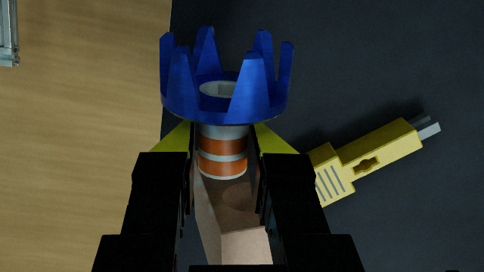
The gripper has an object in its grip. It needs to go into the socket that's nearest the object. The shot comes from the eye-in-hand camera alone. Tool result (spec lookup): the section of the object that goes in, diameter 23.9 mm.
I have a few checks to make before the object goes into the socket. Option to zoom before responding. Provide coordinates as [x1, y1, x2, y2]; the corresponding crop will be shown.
[90, 10, 340, 260]
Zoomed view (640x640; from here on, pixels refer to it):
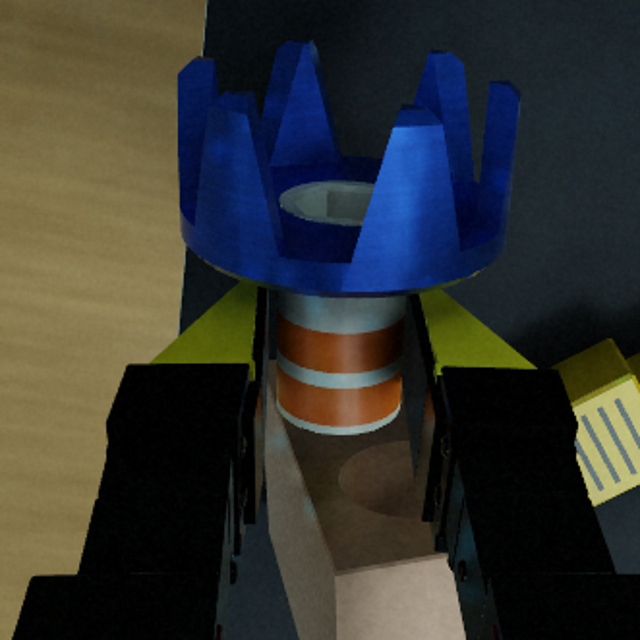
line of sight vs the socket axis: 58 degrees
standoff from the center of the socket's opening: 15.9 mm
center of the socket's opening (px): (409, 476)
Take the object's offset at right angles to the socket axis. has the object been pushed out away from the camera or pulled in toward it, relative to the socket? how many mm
pushed out away from the camera, 1.5 mm
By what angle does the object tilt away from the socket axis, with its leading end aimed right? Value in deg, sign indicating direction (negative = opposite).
-3
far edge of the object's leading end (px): (340, 374)
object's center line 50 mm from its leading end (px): (347, 153)
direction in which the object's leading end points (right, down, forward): [-0.05, 0.90, 0.43]
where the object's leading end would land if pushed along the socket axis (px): (340, 473)
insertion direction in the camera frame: [0.00, 0.91, 0.41]
